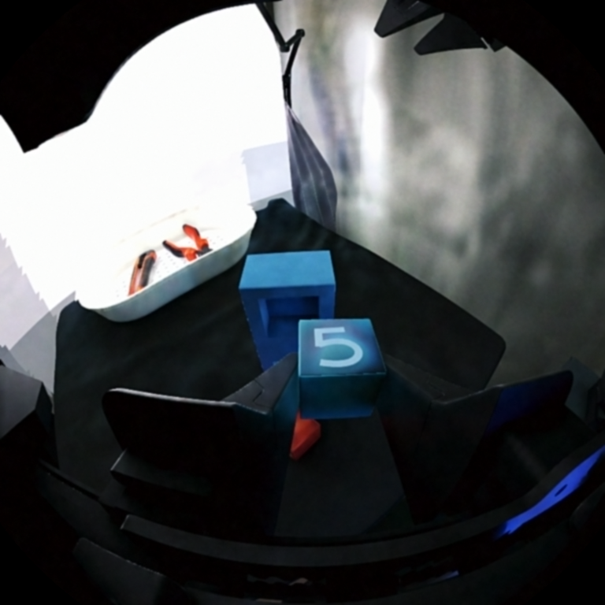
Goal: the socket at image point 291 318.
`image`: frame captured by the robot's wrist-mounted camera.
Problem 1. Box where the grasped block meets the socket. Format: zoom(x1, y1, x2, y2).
zoom(190, 230, 450, 490)
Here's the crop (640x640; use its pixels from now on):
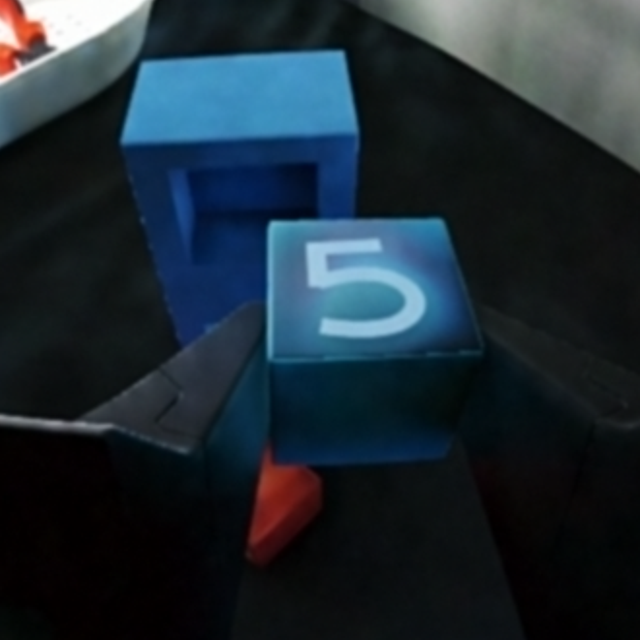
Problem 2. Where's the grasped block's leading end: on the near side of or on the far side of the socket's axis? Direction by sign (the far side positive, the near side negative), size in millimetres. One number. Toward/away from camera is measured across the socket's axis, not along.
-10.5
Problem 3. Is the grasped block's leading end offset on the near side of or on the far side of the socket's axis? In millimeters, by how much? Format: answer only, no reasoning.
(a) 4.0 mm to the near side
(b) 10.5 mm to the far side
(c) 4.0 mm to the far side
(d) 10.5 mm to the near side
d
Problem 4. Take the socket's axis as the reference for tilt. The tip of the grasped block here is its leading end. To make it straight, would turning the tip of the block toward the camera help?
Yes
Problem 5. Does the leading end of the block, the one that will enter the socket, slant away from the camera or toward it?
away
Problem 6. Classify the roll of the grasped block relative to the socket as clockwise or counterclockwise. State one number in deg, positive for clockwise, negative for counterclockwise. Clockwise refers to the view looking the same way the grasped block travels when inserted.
+2
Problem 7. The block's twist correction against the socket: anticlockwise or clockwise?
The twist correction is anticlockwise.
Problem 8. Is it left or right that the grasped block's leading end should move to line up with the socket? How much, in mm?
left, 19.8 mm
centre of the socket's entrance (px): (250, 218)
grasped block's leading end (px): (351, 281)
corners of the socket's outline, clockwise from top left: (166, 169), (322, 161), (321, 260), (189, 265)
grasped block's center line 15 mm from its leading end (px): (359, 344)
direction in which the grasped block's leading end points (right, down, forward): [-0.01, -0.58, 0.82]
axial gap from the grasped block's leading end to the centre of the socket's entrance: 26.7 mm
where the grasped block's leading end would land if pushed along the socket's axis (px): (339, 180)
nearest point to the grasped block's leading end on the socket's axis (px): (248, 318)
